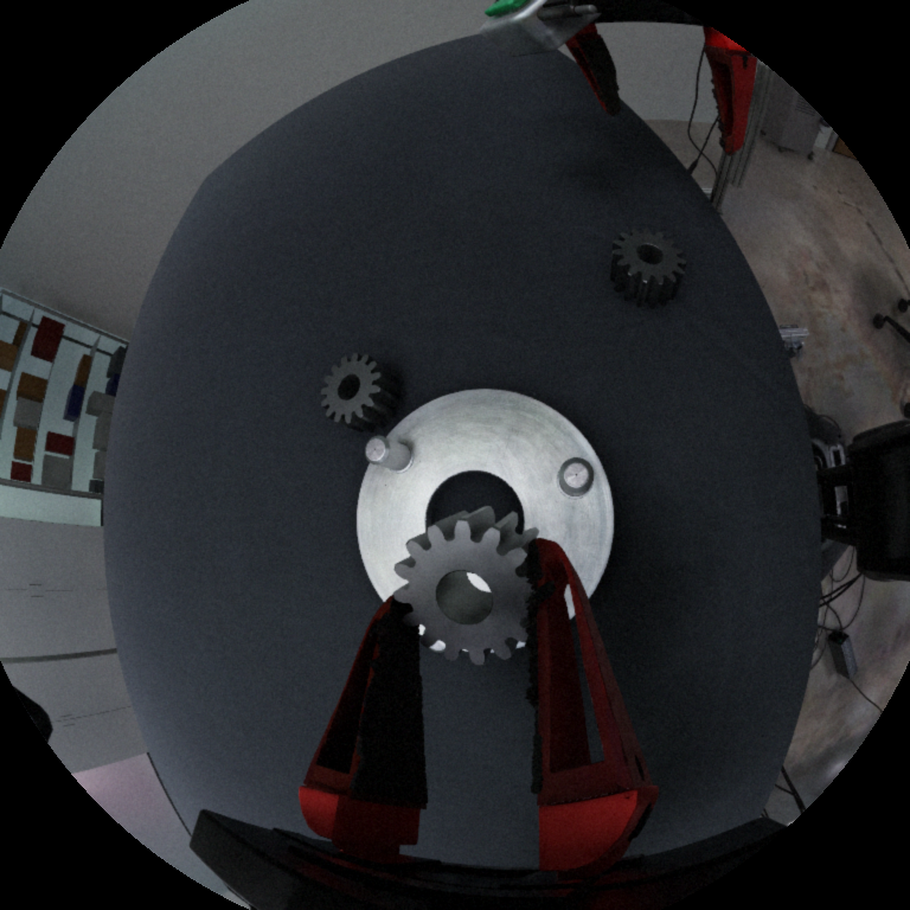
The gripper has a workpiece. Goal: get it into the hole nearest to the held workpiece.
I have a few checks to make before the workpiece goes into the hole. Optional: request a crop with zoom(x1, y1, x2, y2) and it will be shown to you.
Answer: zoom(390, 400, 690, 700)
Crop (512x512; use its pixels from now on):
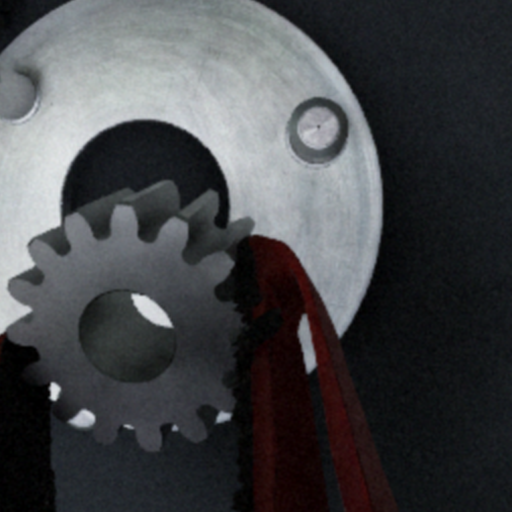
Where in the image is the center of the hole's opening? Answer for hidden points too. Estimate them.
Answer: (141, 207)
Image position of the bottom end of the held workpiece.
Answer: (169, 289)
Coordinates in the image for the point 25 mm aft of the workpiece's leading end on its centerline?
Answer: (126, 337)
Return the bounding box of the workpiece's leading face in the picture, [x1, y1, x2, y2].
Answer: [67, 180, 279, 386]
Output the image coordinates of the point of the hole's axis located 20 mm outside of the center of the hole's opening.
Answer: (120, 209)
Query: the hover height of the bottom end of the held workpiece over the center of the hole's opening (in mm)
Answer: 55.1 mm
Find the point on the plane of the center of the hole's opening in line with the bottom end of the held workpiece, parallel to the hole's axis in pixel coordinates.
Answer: (213, 257)
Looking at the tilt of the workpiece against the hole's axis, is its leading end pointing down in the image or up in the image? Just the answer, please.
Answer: up
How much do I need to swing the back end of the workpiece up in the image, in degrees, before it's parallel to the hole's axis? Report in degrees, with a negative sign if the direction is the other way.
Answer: 8
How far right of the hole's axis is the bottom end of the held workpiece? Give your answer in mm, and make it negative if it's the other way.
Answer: 20.9
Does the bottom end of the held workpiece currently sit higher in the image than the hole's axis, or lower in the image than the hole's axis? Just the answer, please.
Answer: lower
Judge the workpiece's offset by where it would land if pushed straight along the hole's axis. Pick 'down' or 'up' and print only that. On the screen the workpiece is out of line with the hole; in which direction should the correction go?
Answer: up
